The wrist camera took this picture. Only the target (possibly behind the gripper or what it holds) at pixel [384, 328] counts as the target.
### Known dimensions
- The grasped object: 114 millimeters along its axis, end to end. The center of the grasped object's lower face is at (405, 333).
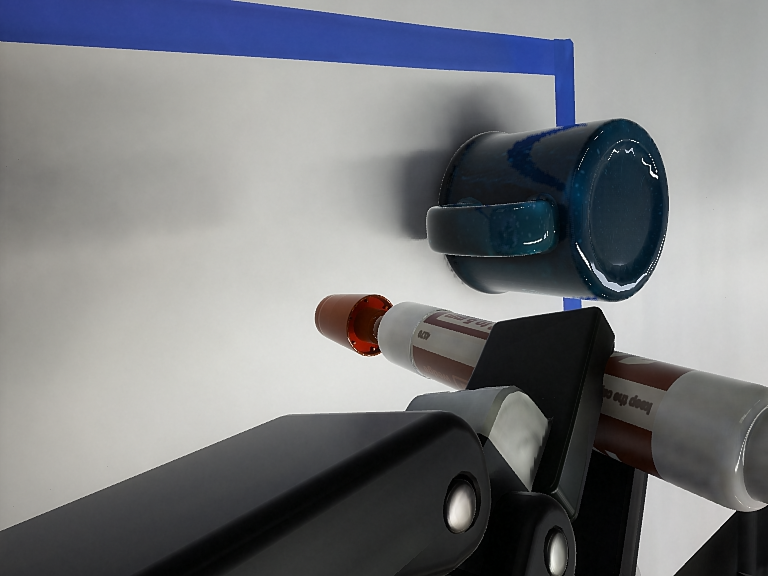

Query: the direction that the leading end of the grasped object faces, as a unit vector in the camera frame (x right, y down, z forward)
[-0.49, -0.10, 0.87]
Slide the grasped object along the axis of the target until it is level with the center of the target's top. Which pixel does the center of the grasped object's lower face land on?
(383, 328)
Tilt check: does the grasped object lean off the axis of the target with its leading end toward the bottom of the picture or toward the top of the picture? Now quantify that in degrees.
Up, 3°
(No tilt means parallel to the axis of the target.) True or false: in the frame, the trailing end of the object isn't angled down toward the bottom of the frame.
False
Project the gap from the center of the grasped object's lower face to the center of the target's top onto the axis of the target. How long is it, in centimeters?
1.03 cm
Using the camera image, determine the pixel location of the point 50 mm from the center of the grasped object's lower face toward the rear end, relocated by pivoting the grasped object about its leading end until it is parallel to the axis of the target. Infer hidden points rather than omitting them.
(560, 369)
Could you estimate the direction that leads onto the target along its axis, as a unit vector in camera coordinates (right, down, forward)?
[-0.60, -0.08, 0.79]
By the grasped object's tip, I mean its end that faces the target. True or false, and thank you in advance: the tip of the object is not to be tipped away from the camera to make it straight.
True
